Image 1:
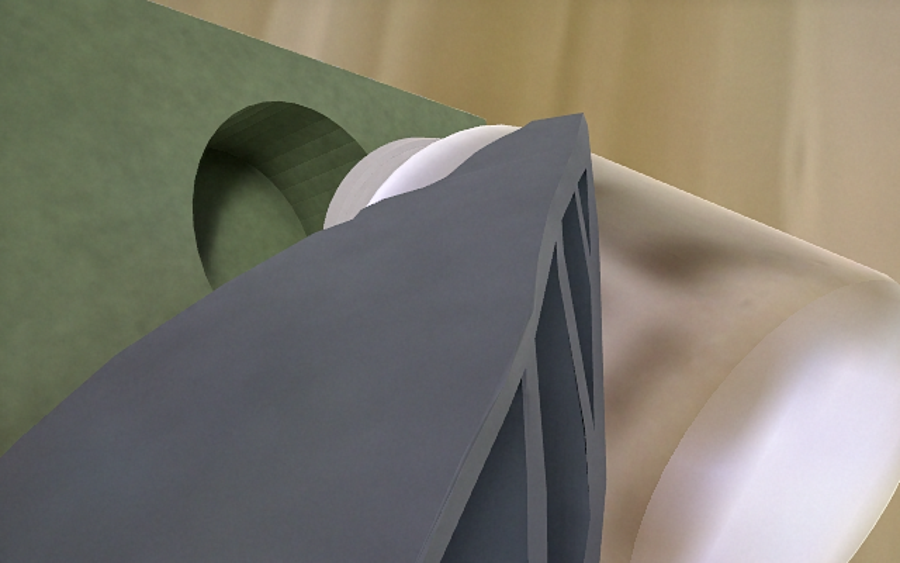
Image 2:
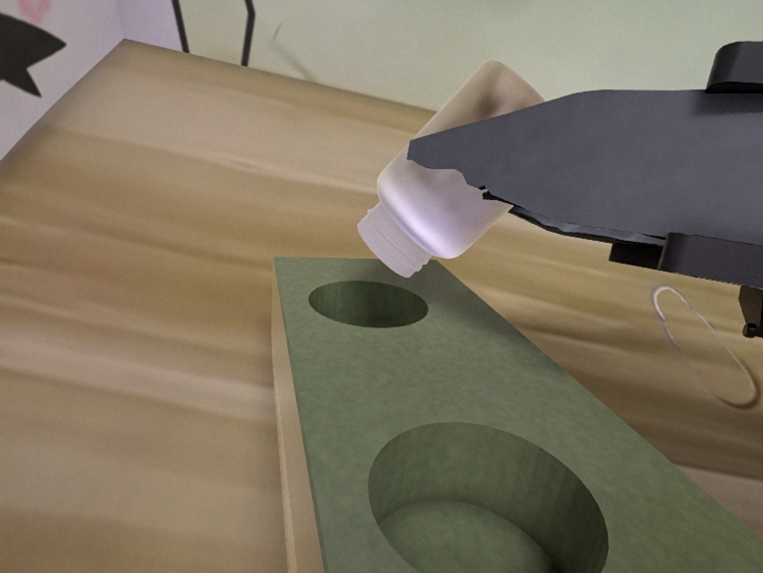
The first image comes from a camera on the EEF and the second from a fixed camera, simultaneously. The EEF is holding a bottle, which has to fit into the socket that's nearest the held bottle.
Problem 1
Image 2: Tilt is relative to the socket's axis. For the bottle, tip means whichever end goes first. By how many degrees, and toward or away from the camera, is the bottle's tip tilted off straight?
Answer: 3 degrees, away from the camera.
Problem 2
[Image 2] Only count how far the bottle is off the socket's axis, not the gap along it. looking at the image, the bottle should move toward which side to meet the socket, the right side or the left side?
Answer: the left side
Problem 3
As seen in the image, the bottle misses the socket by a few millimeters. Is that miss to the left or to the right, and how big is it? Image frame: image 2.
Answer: To the right, 3 mm
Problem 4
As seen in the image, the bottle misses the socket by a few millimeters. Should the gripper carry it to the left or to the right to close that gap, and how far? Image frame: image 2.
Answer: To the left, 3 mm
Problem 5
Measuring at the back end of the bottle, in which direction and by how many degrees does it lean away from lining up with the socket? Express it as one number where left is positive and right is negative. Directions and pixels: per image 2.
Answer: -38°
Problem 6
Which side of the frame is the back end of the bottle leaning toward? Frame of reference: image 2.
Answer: Right
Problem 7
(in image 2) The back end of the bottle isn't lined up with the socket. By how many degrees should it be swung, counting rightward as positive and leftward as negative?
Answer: -38°
